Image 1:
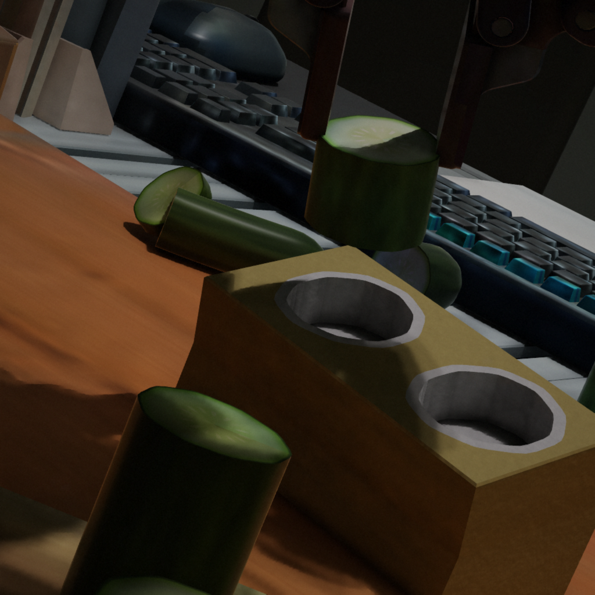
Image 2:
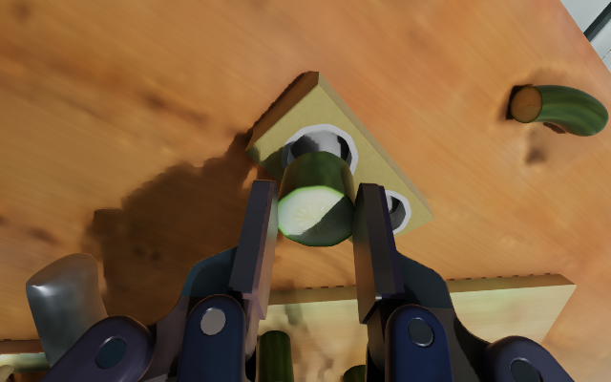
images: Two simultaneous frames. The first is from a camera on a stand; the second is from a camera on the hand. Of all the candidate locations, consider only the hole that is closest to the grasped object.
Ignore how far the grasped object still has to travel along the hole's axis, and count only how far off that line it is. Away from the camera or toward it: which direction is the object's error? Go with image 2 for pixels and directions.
Toward the camera.
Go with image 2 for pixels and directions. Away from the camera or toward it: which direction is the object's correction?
Away from the camera.
